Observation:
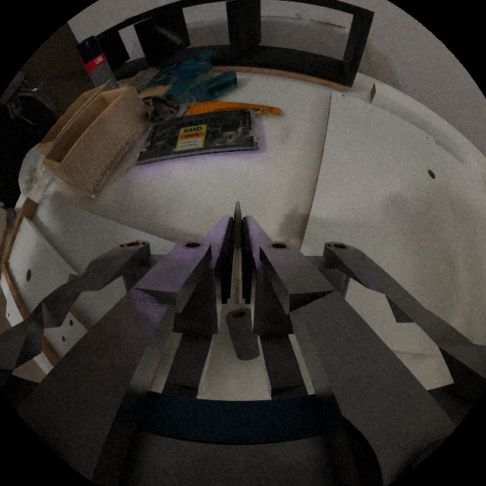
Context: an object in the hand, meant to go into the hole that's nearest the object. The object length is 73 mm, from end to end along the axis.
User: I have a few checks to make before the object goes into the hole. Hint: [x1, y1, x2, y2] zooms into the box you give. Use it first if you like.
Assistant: [170, 250, 270, 350]
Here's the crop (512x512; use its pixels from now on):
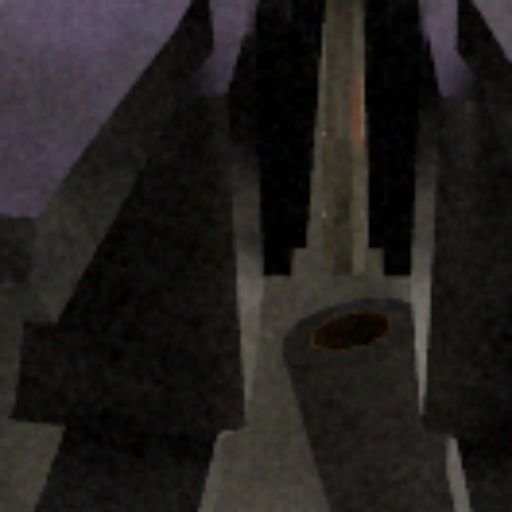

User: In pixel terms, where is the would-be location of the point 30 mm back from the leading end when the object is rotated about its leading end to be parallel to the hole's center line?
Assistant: (295, 72)

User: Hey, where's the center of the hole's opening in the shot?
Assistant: (351, 330)

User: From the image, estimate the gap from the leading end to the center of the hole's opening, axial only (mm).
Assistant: 10.7 mm

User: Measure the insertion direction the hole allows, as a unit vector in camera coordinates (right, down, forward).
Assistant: [0.22, 0.97, 0.10]

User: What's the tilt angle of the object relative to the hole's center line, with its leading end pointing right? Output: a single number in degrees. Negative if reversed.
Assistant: -13

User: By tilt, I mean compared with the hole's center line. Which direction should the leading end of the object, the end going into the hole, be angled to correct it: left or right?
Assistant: right

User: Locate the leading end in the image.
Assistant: (343, 268)

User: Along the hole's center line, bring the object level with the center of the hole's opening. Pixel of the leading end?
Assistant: (359, 331)

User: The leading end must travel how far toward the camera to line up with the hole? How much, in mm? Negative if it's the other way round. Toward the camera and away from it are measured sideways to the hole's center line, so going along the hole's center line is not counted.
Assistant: -0.9

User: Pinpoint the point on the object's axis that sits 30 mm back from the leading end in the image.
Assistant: (343, 68)
